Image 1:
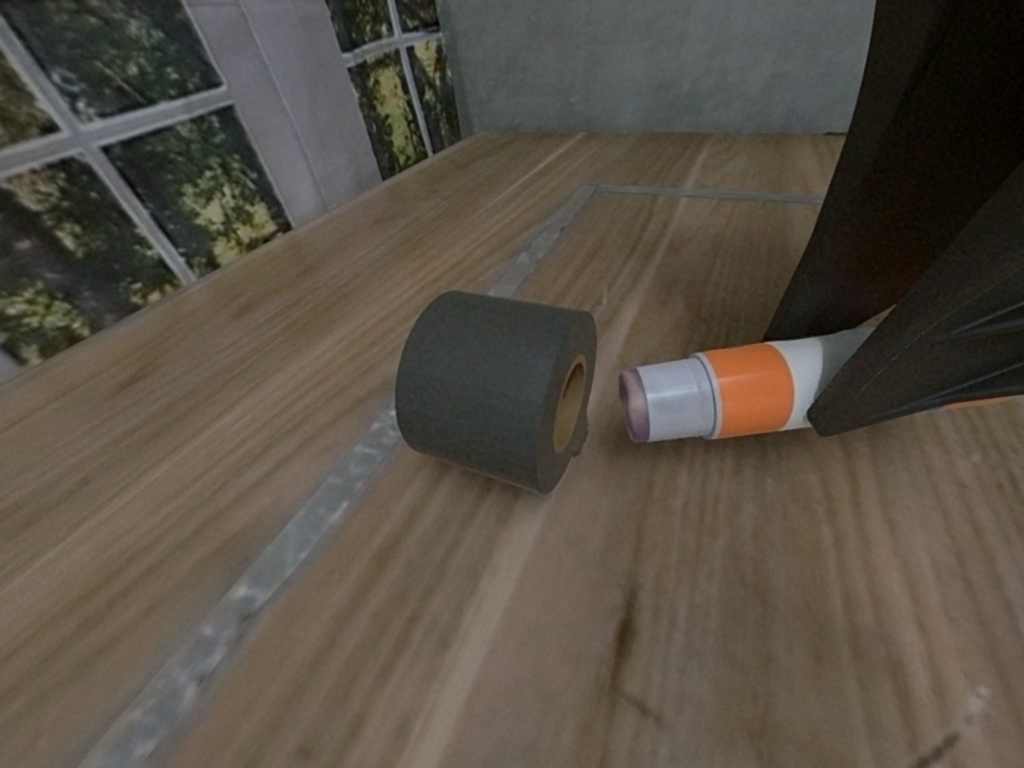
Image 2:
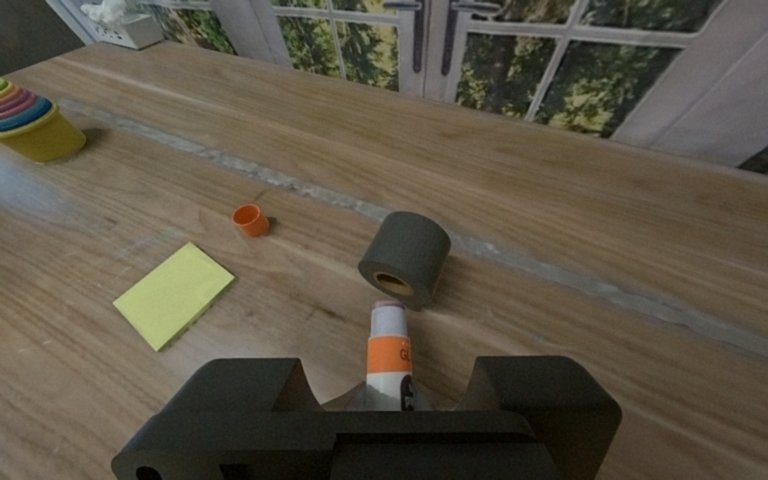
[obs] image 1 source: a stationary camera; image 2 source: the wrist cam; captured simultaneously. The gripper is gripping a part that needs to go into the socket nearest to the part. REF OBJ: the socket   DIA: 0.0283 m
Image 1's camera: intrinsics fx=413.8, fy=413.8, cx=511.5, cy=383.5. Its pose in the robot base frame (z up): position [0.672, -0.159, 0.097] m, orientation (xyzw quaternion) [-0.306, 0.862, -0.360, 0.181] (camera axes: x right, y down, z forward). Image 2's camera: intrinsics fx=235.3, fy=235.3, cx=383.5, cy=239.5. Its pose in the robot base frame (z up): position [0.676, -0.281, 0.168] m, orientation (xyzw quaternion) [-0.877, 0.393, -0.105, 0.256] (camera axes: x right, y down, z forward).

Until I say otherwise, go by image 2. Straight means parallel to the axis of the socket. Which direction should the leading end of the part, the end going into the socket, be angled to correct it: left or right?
right
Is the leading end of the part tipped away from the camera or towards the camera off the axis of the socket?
Away
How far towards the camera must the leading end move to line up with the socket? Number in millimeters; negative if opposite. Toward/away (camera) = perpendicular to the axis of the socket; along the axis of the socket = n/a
-1.2
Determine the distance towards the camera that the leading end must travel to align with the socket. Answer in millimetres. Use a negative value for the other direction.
-1.2
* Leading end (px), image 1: (622, 407)
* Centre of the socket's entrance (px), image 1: (571, 404)
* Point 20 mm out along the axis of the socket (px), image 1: (631, 419)
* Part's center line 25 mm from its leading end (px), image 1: (702, 395)
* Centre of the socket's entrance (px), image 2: (392, 284)
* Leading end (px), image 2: (388, 304)
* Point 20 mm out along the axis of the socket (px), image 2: (381, 307)
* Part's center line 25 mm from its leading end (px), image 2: (388, 341)
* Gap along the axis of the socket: 16.2 mm
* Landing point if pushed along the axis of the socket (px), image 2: (397, 285)
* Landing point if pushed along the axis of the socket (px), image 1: (574, 395)
